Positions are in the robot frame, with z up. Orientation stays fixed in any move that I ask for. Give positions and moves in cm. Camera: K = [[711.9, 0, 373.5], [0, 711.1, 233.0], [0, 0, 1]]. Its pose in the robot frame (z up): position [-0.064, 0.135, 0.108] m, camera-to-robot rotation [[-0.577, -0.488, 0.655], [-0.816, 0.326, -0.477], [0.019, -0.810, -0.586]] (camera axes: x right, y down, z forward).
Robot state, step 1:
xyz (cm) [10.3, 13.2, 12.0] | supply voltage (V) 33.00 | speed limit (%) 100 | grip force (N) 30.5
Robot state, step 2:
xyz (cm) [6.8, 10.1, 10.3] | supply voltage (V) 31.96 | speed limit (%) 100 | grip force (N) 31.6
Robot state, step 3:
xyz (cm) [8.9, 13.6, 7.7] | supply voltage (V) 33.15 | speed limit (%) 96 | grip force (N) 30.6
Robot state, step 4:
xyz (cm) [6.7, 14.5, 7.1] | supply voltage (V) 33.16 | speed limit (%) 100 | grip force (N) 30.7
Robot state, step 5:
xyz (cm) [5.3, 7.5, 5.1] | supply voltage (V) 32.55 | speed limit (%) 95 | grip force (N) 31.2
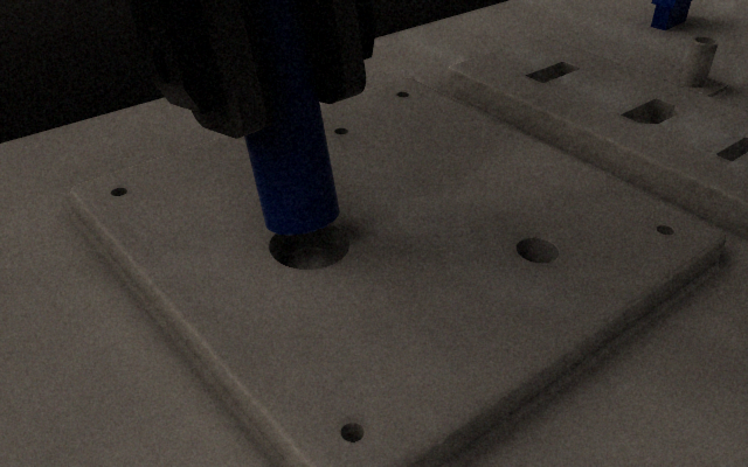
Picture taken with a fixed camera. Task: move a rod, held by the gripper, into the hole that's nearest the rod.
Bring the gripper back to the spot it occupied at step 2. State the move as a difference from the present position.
[1.5, 2.6, 5.2]

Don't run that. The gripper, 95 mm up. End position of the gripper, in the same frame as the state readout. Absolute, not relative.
[5.3, 7.5, 14.6]

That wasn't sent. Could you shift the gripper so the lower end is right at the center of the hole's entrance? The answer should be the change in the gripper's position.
[-0.2, 0.0, -0.6]
